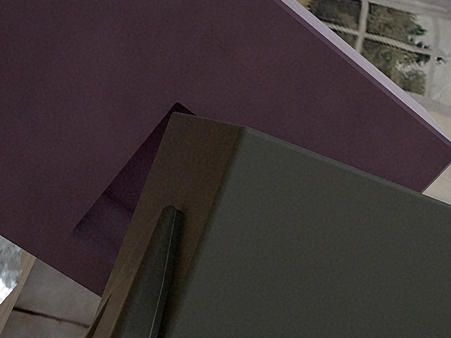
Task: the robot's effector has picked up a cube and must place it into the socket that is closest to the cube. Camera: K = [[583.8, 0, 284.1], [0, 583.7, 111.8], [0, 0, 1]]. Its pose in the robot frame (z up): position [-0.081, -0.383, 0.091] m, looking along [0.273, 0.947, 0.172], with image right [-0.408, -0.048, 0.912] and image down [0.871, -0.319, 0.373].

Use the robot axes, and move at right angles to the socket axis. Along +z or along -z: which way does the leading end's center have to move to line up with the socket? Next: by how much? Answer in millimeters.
7.4 mm -z

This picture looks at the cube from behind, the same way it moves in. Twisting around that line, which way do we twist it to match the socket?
Clockwise.

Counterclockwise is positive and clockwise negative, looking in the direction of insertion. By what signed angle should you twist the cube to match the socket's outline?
-15°

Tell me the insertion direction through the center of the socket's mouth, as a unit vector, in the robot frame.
[0.00, 1.00, 0.00]

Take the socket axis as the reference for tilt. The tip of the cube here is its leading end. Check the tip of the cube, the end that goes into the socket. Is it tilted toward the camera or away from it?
Away from it

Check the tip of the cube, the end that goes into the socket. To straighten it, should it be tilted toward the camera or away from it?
Toward the camera

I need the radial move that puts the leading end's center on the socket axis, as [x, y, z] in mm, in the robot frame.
[13.4, 0.0, -7.4]

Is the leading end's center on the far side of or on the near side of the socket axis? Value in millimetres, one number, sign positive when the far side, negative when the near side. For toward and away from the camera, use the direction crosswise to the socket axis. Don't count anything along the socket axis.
-11.0

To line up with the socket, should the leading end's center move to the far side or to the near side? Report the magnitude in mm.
11.0 mm to the far side

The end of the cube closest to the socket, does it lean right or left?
It leans left.

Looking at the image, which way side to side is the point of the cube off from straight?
Left
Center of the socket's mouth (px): (195,222)
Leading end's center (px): (233,246)
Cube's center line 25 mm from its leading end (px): (269,277)
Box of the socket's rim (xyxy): [68, 101, 322, 327]
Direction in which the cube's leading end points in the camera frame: [-0.38, -0.04, 0.92]
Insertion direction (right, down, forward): [-0.05, -0.32, 0.95]
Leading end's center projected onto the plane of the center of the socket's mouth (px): (236,193)
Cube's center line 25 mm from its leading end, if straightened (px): (228,312)
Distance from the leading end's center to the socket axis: 15.3 mm
